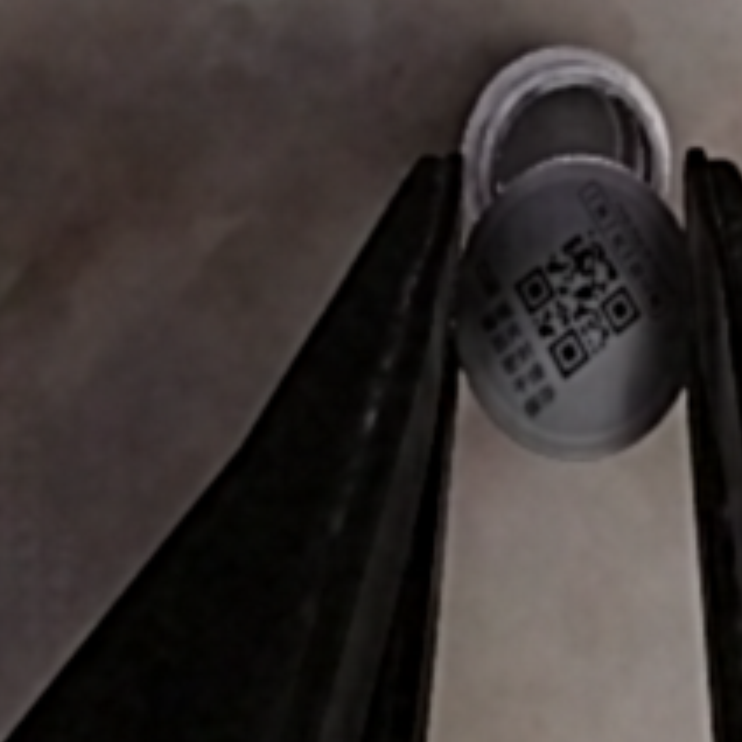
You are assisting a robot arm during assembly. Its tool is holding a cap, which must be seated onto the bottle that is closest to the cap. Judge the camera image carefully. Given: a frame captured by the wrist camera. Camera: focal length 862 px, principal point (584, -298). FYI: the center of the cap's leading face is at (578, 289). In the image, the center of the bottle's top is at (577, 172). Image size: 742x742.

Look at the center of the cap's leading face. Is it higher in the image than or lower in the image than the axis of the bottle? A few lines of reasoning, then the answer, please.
Leading end at (578, 289), bottle at (577, 172)
Gap along the axis ≈ 4.6 mm
Pushed straight on, it lands at (575, 280)
Its miss has a component of 107.8 px toward the bottom of the picture
Scale that way ≈ 9.71 px/mm
Offset = 107.8 / 9.71 = 11.1 mm
Answer: Lower

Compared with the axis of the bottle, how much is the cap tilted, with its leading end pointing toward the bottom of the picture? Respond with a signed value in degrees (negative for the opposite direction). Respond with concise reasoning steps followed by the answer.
Leading end at (578, 289)
10 mm back along its center line: (577, 298)
If it were straight, that would be at (587, 311)
The difference has a component of 12.9 px toward the top of the picture
At about 11.78 px/mm, that's 12.9 / 11.78 = 1.1 mm
Its tail end leans asin(1.1 / 10) = 6° that way, so its leading end points toward the bottom of the picture
Answer: 6
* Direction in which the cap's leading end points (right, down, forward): [0.00, 0.50, 0.87]
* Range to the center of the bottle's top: 12.0 cm
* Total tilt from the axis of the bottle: 8°
